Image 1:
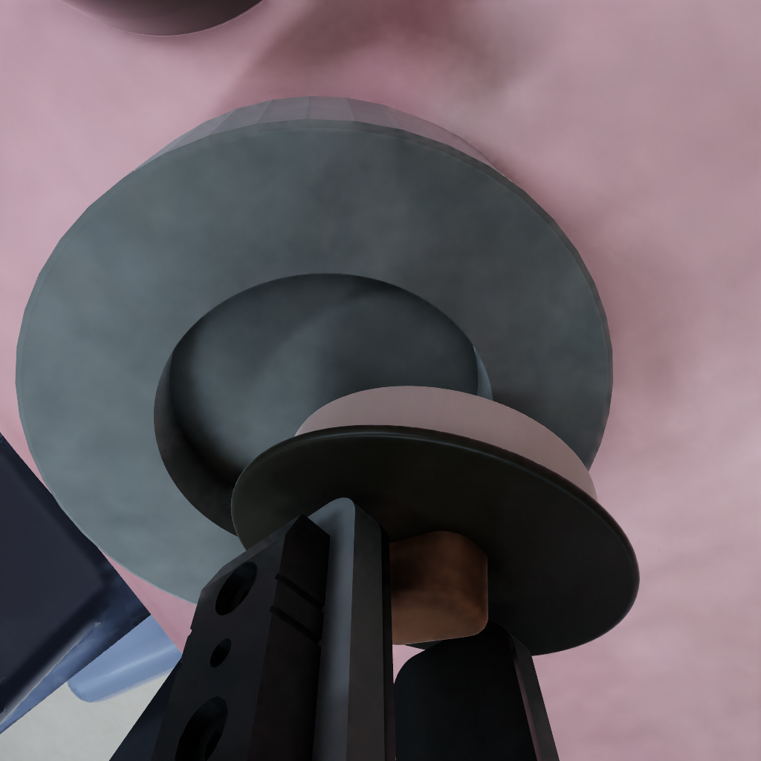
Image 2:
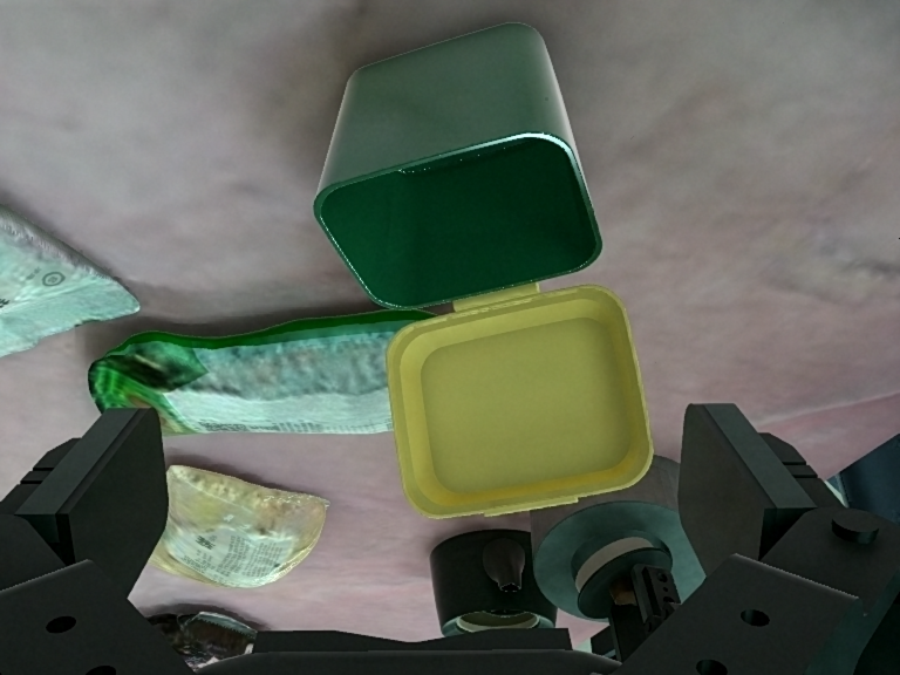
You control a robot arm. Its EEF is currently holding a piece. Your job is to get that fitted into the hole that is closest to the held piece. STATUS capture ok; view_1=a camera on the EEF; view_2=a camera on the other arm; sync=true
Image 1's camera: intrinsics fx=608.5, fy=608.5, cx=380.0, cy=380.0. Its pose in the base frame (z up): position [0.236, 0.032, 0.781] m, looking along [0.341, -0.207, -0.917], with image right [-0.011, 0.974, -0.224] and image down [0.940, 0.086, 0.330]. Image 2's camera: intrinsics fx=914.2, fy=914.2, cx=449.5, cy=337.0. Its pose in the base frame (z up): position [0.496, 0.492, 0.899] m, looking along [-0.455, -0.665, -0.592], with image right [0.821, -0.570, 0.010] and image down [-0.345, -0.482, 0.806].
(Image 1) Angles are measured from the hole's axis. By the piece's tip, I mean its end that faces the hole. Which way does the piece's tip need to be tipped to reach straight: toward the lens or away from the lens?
Away from the lens, by 13°.
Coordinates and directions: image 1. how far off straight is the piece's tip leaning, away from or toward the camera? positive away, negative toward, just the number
-13°
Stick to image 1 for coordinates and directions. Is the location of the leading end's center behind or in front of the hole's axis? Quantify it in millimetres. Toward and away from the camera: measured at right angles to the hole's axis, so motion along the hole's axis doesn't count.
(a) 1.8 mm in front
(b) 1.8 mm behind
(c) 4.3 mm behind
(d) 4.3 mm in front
c
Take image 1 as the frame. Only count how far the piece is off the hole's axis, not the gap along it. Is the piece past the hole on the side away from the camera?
Yes
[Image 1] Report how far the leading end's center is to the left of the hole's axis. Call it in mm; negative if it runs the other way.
-17.1
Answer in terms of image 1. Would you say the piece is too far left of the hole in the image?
No
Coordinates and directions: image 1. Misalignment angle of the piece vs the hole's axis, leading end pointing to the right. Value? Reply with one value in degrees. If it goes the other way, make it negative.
+19
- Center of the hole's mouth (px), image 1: (328,433)
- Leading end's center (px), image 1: (436,493)
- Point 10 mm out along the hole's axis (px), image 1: (328,467)
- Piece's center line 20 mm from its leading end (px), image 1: (413,607)
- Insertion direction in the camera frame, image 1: [-0.08, -0.50, 0.86]
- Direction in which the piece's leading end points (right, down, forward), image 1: [0.23, -0.69, 0.69]
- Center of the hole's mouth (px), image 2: (621,565)
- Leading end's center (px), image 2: (613,566)
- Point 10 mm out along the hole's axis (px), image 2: (623,578)
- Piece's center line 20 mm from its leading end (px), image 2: (631,593)
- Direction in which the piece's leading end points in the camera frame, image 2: [-0.36, -0.60, 0.72]
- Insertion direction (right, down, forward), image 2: [0.02, -0.55, 0.84]
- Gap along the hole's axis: 15.2 mm
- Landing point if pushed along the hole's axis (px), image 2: (610,546)
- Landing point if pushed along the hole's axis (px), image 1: (422,439)
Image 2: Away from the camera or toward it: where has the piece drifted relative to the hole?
Toward it
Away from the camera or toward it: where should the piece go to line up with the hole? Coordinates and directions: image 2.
Away from it
